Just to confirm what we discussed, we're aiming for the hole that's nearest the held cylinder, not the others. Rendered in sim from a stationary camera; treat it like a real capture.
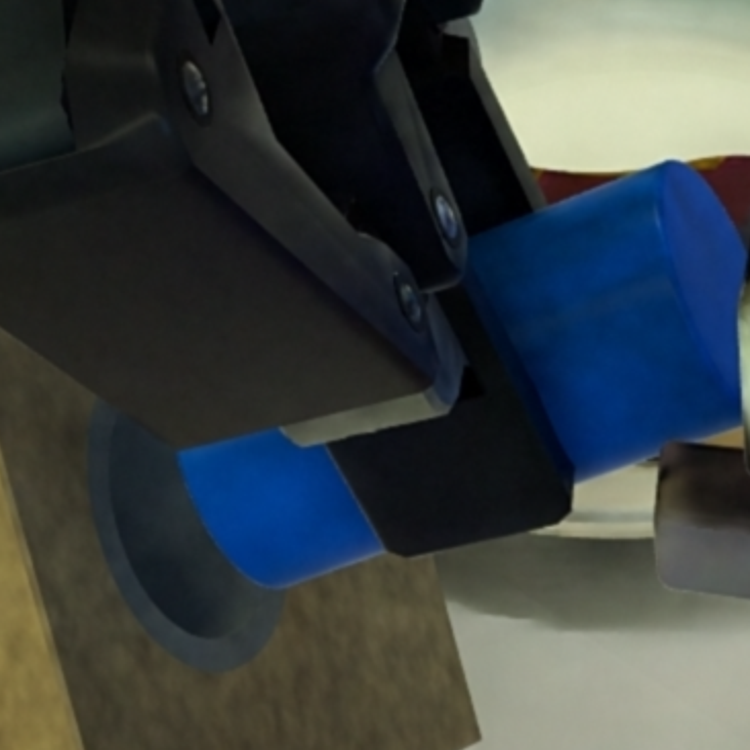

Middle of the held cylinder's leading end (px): (237, 467)
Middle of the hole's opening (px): (192, 505)
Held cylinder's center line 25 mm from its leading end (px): (431, 395)
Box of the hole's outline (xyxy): [108, 373, 270, 638]
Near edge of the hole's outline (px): (116, 525)
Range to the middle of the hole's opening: 37.7 cm
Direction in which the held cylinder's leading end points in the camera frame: [-0.87, 0.31, 0.39]
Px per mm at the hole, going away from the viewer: 4.8
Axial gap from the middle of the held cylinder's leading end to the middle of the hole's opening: 10.4 mm
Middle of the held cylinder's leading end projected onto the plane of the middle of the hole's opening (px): (162, 487)
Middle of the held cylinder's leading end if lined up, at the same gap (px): (266, 486)
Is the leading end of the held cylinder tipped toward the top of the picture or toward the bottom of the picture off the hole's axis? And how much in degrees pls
5° down
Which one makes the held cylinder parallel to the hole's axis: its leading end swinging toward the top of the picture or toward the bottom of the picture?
Up
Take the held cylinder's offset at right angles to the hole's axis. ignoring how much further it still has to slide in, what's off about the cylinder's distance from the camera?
it's too close
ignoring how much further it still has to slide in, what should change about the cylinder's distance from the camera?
make it farther
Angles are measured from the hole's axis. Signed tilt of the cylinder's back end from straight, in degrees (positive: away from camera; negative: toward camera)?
+7°
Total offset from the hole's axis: 5.7 mm
